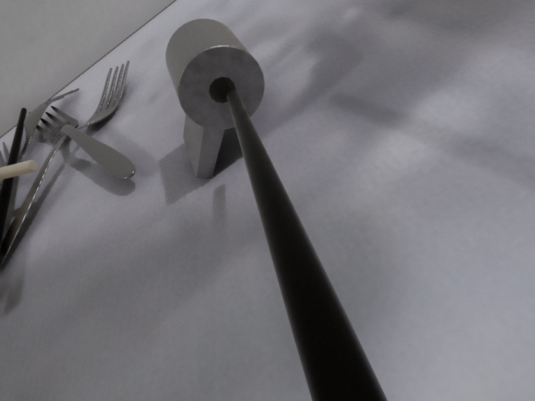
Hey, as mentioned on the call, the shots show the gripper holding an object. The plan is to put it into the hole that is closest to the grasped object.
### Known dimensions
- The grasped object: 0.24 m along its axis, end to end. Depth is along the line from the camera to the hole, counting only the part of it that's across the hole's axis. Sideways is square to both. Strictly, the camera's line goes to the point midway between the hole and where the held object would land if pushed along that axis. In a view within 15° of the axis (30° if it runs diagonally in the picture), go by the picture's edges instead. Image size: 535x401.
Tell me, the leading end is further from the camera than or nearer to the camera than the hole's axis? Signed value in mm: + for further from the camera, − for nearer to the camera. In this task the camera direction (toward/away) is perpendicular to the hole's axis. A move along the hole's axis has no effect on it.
-0.3

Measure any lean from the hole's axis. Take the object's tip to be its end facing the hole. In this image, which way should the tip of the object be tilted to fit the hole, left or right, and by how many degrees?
Left, 2 degrees

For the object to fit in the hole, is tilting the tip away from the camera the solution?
No

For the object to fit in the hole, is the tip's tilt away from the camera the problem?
Yes

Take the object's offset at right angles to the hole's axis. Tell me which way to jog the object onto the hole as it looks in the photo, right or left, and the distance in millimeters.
Left, 2.3 millimeters

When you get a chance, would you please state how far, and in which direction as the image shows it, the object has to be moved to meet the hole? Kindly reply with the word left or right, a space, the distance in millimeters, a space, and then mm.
left 2.3 mm
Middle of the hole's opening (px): (222, 90)
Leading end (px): (232, 95)
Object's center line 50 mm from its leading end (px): (246, 131)
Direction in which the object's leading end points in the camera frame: [-0.14, -0.40, 0.90]
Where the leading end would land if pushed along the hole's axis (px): (226, 86)
